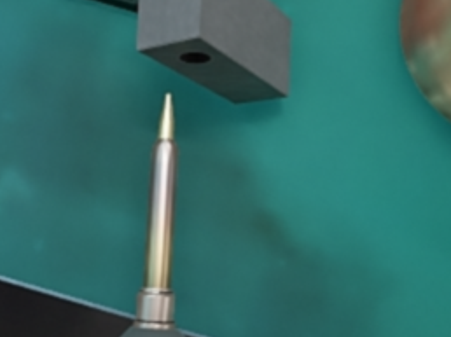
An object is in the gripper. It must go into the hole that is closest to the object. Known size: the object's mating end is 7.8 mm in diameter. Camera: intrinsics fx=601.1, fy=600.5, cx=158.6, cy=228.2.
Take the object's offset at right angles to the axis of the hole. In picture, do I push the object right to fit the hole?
Yes

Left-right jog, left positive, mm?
-7.2 mm

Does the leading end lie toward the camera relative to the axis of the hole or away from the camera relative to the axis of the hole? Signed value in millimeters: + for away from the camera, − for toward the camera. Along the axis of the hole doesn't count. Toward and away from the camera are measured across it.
+0.3

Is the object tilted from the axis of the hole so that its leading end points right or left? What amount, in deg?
1° right

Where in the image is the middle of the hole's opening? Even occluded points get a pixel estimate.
(195, 58)

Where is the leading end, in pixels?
(168, 93)

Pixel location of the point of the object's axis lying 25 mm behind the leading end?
(163, 179)

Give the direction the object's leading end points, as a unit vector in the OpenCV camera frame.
[0.06, -1.00, 0.07]

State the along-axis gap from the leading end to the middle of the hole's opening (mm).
10.5

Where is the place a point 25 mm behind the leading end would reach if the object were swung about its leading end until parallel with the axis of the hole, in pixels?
(164, 179)

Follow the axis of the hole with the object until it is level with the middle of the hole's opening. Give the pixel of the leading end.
(170, 57)
